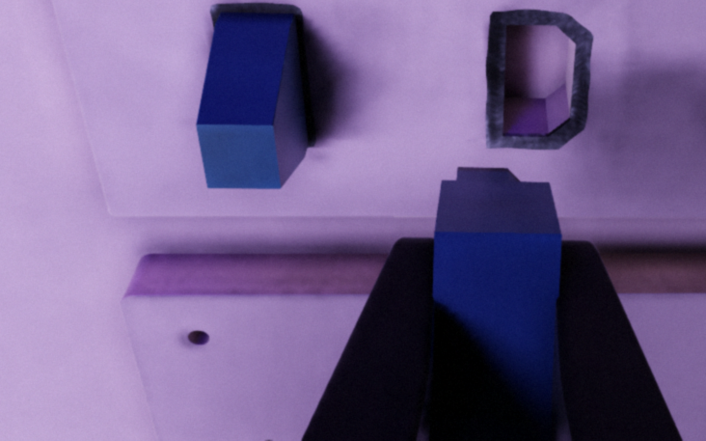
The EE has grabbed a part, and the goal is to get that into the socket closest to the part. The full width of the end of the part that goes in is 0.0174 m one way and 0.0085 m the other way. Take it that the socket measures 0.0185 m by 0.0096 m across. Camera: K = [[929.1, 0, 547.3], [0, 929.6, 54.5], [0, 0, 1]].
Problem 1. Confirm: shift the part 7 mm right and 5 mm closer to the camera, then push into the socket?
Not yet. Swing the part's back end 22.8 deg farther from the camera, pivoting on its leading end. Then make that move, and push it straight in.
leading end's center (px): [491, 238]
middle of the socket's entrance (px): [538, 83]
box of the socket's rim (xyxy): [502, 24, 575, 137]
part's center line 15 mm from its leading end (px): [493, 292]
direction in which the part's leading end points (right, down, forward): [-0.07, -0.17, 0.98]
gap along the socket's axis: 24 mm
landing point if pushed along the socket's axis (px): [491, 116]
